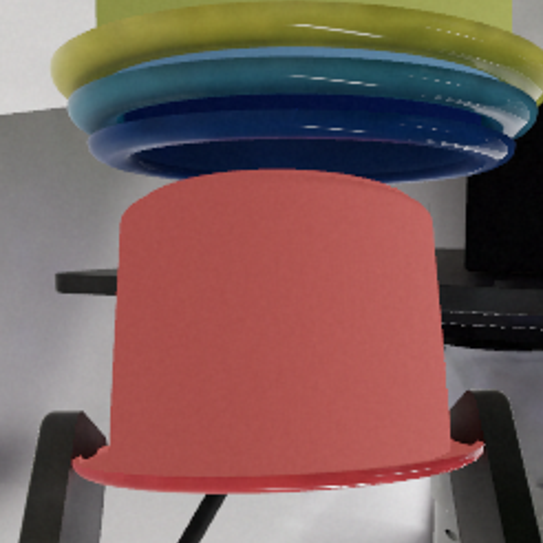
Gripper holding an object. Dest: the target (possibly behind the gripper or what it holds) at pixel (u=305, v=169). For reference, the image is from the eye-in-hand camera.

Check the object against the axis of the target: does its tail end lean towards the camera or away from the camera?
Towards
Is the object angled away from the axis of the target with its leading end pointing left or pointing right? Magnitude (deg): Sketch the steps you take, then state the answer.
Leading end at x=279, y=218
30 mm back along its center line: x=283, y=380
If it were straight, that would be at x=282, y=375
The difference has a component of 1.8 px right
At about 5.36 px/mm, that's 1.8 / 5.36 = 0.3 mm
Its tail end leans asin(0.3 / 30) = 1° that way, so its leading end points left
Answer: 1° left
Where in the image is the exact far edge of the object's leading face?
x=283, y=251
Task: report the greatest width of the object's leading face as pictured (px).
298
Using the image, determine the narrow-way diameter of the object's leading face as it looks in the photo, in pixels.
86
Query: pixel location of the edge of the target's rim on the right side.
x=470, y=170
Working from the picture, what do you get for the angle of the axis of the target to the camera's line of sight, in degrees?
83
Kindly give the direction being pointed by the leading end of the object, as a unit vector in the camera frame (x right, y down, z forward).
[-0.03, -0.99, 0.11]
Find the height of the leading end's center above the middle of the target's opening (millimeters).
9.1
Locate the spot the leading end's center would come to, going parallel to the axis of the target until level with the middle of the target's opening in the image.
x=279, y=168
